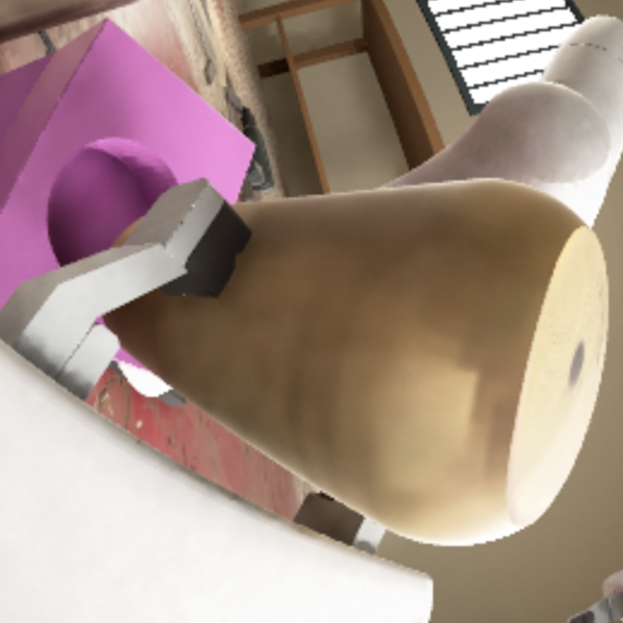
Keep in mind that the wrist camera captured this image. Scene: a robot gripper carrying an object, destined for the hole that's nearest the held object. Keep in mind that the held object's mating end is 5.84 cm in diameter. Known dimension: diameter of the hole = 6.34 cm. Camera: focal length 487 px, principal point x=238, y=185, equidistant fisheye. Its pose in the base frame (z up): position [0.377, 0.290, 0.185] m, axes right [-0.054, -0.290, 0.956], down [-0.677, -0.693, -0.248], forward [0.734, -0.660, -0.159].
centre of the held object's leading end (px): x=173, y=288
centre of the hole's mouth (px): x=122, y=219
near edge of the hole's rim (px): x=47, y=209
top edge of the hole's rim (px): x=130, y=139
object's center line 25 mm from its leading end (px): x=210, y=299
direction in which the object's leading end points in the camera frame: [-0.57, 0.05, 0.82]
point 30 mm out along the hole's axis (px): x=169, y=219
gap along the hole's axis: 25 mm
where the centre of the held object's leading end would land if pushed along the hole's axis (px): x=134, y=282
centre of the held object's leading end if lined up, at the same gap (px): x=160, y=219

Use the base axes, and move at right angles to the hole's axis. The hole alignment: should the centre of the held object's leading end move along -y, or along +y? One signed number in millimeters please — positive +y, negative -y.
19

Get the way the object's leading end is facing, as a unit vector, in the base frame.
[0.60, -0.41, -0.68]

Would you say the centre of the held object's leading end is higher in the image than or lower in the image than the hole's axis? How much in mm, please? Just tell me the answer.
24 mm lower

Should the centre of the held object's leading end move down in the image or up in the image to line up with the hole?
up

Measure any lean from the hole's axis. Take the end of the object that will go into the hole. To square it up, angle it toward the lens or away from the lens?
Toward the lens

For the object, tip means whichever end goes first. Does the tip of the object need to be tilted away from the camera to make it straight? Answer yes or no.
no

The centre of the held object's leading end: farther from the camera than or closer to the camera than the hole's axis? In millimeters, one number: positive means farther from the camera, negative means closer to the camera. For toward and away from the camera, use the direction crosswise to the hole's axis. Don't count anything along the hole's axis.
8

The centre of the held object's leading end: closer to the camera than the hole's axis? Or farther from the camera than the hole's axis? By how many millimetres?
8 mm farther

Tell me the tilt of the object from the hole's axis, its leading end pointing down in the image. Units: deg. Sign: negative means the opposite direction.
-2

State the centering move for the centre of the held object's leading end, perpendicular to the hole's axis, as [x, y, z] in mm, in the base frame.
[15.6, 19.5, 2.7]
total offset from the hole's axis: 25 mm
